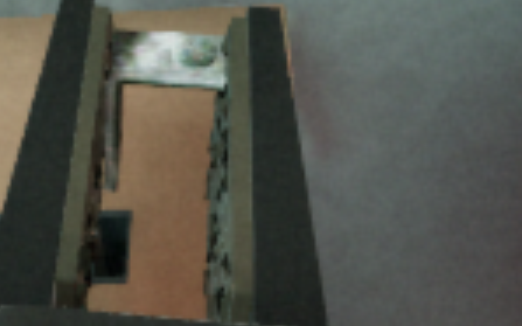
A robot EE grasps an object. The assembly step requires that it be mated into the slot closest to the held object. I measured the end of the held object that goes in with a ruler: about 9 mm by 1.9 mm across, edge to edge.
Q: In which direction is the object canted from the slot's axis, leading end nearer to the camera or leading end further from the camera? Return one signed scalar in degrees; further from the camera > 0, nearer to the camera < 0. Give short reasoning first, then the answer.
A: Leading end at [112, 176]
20 mm back along its center line: [115, 62]
If it were straight, that would be at [96, 64]
The difference has a component of 0.0 px nearer to the camera
At about 4.92 px/mm, that's 0.0 / 4.92 = 0.0 mm
Its rear end leans asin(0.0 / 20) = 0° that way
Answer: 0

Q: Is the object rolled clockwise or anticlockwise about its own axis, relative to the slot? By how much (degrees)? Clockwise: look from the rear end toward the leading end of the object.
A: 1° clockwise

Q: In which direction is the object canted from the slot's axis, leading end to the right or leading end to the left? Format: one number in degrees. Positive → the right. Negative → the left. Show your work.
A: Leading end at [112, 176]
20 mm back along its center line: [115, 62]
If it were straight, that would be at [96, 64]
The difference has a component of 19.6 px to the right
At about 7.8 px/mm, that's 19.6 / 7.8 = 2.5 mm
Its rear end leans asin(2.5 / 20) = 7° that way, so its leading end points to the left
Answer: -7

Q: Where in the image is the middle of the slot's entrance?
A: [111, 245]

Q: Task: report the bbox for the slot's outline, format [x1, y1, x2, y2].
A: [92, 215, 128, 277]

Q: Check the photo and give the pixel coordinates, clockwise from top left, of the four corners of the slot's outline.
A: [98, 216], [128, 215], [124, 276], [92, 277]

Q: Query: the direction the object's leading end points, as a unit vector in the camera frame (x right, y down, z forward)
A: [-0.03, 0.79, 0.61]

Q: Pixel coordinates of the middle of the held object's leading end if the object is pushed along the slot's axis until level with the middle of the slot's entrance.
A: [122, 246]

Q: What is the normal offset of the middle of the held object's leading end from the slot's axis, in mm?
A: 1.7
